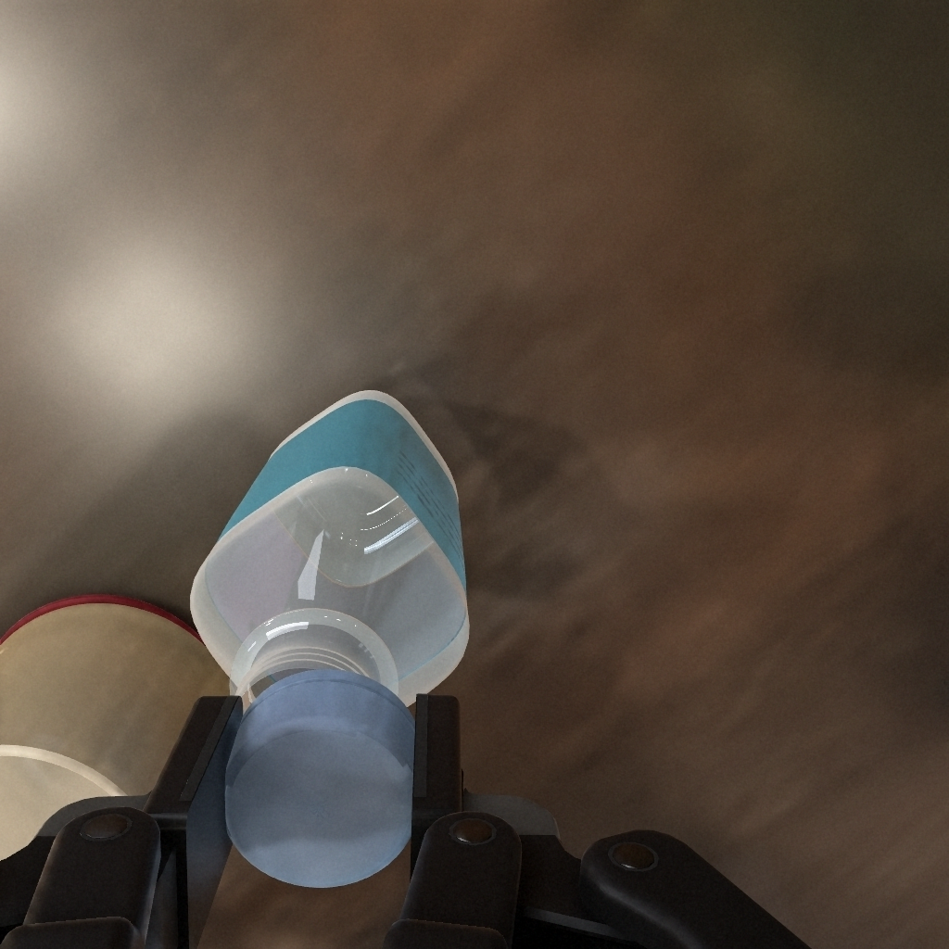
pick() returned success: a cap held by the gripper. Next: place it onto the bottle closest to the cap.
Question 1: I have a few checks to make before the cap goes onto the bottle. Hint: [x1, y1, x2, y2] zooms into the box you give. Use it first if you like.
[140, 480, 560, 900]
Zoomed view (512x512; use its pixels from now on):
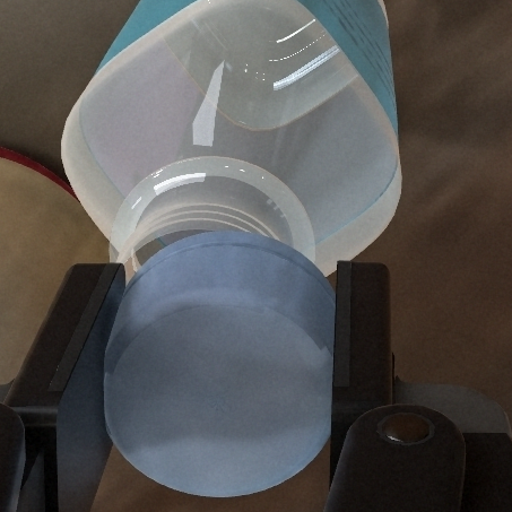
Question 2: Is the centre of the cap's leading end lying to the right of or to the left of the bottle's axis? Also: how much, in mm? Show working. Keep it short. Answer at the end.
Leading end at (230, 330), bottle at (199, 306)
Gap along the axis ≈ 9.5 mm
Pushed straight on, it lands at (237, 294)
Its miss has a component of 34.2 px right
Scale that way ≈ 6.97 px/mm
Offset = 34.2 / 6.97 = 4.9 mm
=> Right, 4.9 mm
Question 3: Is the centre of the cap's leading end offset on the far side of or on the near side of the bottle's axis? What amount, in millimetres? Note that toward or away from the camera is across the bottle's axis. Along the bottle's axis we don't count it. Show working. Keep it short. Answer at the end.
Leading end at (230, 330), bottle at (199, 306)
Gap along the axis ≈ 9.5 mm
Pushed straight on, it lands at (237, 294)
Its miss has a component of 18.6 px to the near side
Scale that way ≈ 6.19 px/mm
Offset = 18.6 / 6.19 = 3.0 mm
=> Near side, 3.0 mm
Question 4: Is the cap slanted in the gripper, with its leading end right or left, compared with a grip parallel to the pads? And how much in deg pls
Left, 1°
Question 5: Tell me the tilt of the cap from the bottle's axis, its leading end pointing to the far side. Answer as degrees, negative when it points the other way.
-1
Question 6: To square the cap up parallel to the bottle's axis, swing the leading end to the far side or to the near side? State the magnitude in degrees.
Far side, 1°
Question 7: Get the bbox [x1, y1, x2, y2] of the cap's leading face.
[116, 228, 343, 426]
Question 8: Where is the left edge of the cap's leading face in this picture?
(117, 310)
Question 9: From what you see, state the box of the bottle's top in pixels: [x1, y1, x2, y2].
[106, 221, 292, 387]
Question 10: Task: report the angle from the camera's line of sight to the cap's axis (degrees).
33°
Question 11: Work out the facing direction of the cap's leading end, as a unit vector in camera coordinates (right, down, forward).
[-0.05, -0.29, 0.96]
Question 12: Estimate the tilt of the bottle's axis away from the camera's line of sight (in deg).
31°
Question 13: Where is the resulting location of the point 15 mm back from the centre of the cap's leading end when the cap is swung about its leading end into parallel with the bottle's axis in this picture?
(218, 395)
